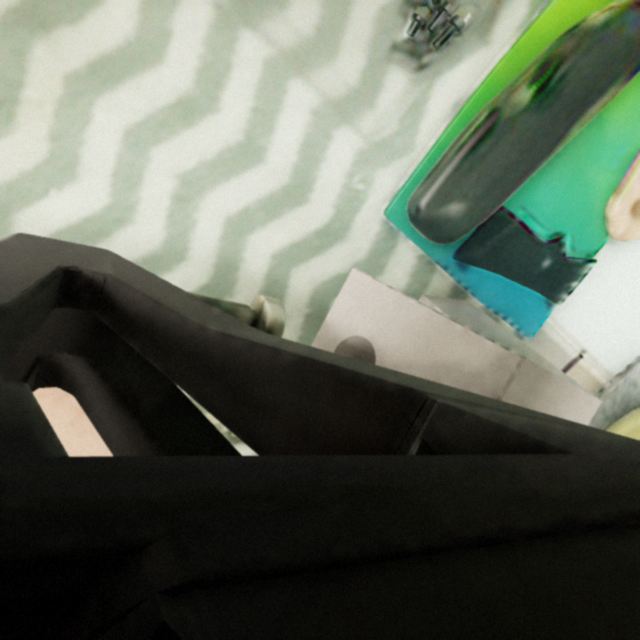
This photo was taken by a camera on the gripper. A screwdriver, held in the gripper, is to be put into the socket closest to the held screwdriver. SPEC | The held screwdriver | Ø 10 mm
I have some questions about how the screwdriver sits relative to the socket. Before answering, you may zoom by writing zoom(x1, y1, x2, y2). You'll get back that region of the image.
zoom(230, 250, 440, 460)
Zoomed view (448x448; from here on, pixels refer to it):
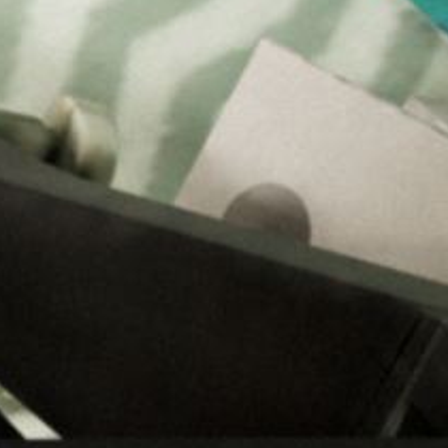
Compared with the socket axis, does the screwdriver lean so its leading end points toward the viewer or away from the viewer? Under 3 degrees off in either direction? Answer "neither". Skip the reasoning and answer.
toward
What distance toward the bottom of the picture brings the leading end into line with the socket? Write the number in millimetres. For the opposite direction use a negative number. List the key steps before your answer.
Leading end at (96, 163), socket at (261, 238)
Gap along the axis ≈ 24.5 mm
Pushed straight in, it lands at (260, 221)
Its miss has a component of 15.9 px toward the top of the picture
Scale that way ≈ 10.08 px/mm
Offset = 15.9 / 10.08 = 1.6 mm
=> 1.6
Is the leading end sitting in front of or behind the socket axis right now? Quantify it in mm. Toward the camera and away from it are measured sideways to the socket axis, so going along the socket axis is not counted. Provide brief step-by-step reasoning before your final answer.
Leading end at (96, 163), socket at (261, 238)
Gap along the axis ≈ 24.5 mm
Pushed straight in, it lands at (260, 221)
Its miss has a component of 6.8 px away from the viewer
Scale that way ≈ 8.1 px/mm
Offset = 6.8 / 8.1 = 0.8 mm
=> 0.8 mm behind
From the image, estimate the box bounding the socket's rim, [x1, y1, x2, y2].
[215, 182, 311, 295]
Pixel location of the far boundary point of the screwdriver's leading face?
(73, 153)
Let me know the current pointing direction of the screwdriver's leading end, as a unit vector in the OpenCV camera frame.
[0.84, 0.18, 0.51]
